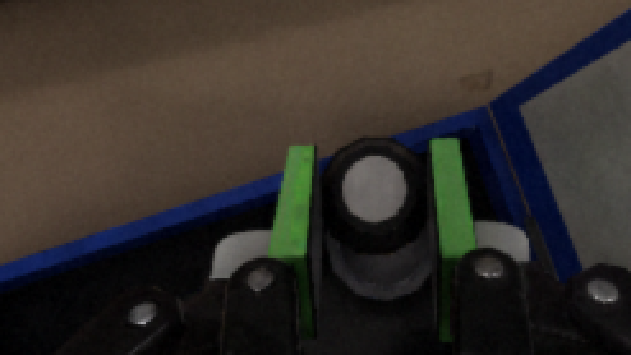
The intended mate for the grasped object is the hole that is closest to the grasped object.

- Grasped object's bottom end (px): (376, 200)
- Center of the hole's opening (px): (383, 237)
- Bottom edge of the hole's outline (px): (383, 289)
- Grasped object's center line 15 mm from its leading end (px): (375, 193)
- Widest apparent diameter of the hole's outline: 100 px
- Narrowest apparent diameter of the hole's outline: 94 px
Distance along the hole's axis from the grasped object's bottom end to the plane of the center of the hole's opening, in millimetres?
Hard to tell when looking along the axis: probably 34 to 57 mm. A look from the side would help.
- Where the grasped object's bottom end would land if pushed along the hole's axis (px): (379, 207)
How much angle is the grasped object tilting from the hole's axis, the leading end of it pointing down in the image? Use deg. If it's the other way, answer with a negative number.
3
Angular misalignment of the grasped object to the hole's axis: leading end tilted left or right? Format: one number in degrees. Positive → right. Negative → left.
0
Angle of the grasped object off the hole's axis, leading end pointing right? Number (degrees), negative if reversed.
0
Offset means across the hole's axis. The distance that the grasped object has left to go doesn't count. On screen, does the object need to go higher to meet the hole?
No
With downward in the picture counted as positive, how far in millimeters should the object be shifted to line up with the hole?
+10 mm
